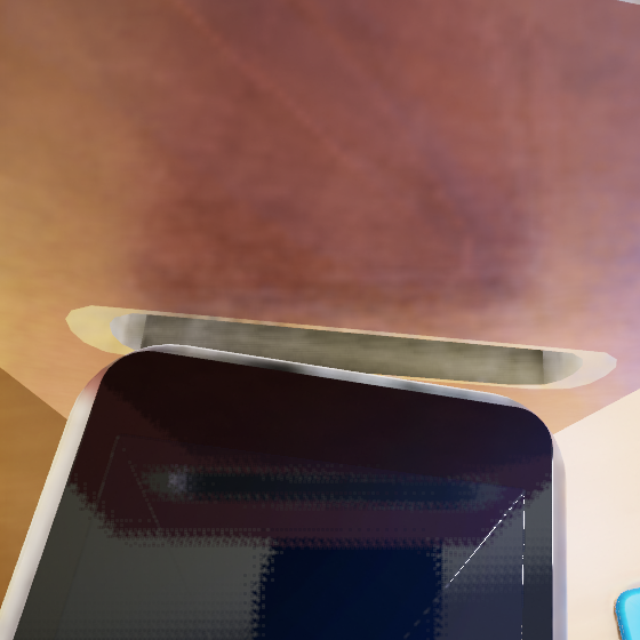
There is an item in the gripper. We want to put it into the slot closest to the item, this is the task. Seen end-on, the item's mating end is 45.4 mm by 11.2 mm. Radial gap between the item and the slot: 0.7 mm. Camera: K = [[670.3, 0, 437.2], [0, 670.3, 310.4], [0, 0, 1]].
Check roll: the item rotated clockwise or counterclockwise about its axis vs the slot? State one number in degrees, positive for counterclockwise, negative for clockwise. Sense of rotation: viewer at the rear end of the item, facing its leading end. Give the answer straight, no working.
0.7

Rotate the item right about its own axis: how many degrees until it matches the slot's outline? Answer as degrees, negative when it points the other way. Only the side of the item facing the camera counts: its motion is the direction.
0.7

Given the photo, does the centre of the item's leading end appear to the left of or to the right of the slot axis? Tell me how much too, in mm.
Left, 1.5 mm

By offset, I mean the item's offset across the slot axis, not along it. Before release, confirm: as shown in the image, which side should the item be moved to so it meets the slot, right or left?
Right

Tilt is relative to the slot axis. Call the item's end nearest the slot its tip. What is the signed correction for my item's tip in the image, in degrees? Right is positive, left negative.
-4.4°

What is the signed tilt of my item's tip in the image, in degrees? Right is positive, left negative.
4.4°

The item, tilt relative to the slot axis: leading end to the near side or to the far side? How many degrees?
Far side, 5.1 deg

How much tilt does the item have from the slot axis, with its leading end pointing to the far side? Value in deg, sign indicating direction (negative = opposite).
5.1

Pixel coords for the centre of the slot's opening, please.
(359, 354)

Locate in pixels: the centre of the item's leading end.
(342, 376)

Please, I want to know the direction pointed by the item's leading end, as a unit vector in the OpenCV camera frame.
[0.08, -0.88, 0.47]

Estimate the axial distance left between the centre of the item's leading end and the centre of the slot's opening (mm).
2.5 mm

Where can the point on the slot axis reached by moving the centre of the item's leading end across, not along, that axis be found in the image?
(357, 378)

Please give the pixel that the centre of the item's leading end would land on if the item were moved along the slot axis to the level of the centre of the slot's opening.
(344, 352)
